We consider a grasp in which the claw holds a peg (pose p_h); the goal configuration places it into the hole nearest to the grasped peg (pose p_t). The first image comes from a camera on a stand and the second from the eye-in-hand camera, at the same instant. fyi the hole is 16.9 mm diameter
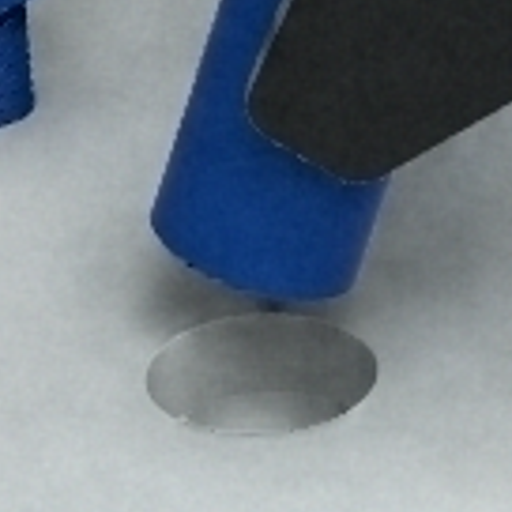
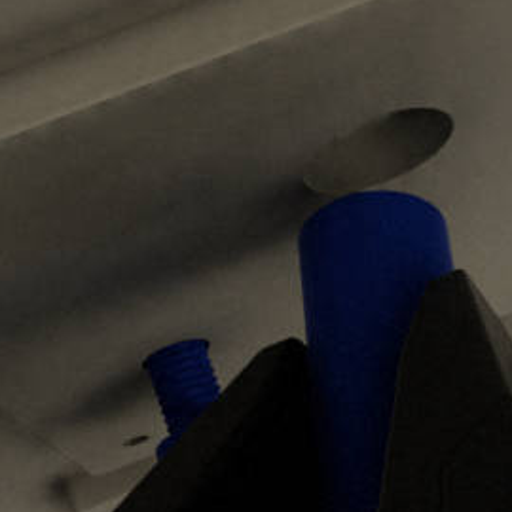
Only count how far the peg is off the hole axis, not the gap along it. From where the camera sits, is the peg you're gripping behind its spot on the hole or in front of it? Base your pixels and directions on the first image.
Behind

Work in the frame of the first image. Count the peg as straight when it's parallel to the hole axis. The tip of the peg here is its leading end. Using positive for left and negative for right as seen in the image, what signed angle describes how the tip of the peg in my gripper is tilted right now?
20°

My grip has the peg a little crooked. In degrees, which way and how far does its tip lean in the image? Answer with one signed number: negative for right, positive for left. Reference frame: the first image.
20°

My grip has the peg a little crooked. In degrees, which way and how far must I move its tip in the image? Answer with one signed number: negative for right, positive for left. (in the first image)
-20°

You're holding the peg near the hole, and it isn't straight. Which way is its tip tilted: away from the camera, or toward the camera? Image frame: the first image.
toward
